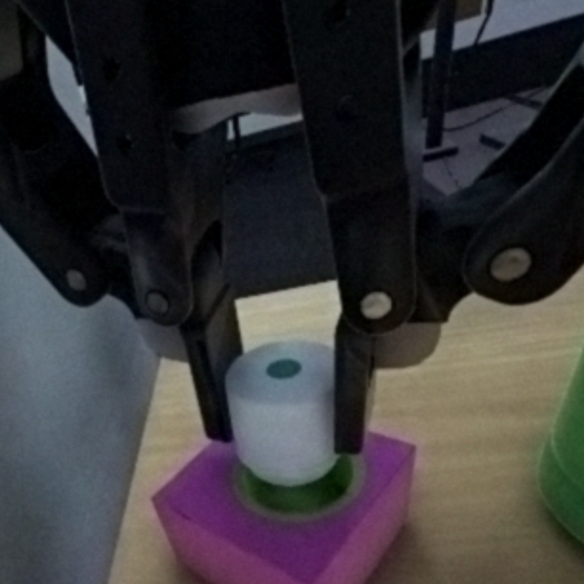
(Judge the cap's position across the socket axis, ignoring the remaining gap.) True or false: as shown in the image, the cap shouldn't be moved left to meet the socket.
True

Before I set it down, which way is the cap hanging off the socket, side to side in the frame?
Left

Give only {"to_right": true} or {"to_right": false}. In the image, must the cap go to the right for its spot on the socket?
{"to_right": true}

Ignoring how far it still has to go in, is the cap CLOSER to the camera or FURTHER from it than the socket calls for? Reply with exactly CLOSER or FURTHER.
FURTHER

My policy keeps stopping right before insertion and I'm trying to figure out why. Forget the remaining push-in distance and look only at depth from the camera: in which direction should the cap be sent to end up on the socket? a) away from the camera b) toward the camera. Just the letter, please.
b

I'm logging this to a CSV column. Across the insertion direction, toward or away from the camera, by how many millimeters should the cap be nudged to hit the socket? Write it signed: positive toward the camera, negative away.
2
